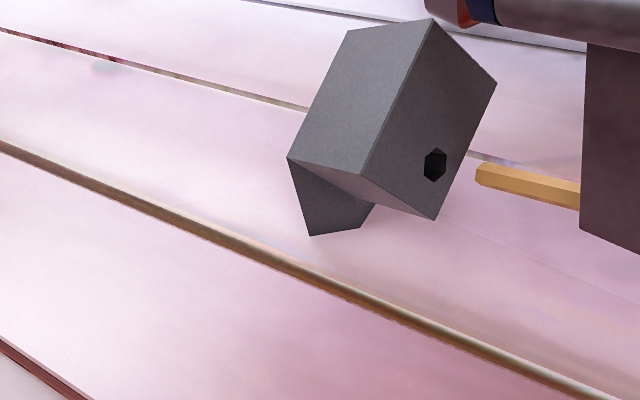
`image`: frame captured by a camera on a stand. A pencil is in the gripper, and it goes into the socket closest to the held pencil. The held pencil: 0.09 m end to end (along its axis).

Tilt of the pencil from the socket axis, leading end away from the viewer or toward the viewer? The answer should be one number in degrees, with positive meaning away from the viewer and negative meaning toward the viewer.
-3

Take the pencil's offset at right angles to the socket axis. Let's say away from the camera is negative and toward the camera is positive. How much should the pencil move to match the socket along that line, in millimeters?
+6 mm

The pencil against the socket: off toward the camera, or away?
away

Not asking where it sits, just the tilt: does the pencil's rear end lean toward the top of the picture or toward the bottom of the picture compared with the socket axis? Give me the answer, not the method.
Down

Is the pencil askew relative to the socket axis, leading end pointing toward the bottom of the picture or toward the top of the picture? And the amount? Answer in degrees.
3° up

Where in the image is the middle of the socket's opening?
(435, 165)

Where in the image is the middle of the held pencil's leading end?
(482, 173)

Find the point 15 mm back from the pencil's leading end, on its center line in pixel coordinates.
(533, 186)

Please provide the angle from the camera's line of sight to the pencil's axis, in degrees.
54

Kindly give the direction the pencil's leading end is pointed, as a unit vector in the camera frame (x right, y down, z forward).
[-0.58, -0.24, 0.78]

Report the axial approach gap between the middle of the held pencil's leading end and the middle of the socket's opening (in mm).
11

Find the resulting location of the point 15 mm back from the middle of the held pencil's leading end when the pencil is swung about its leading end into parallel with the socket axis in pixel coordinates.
(532, 182)

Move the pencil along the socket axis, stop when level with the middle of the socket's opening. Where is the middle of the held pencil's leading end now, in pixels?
(449, 167)

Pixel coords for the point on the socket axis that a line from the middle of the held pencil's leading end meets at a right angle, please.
(467, 170)
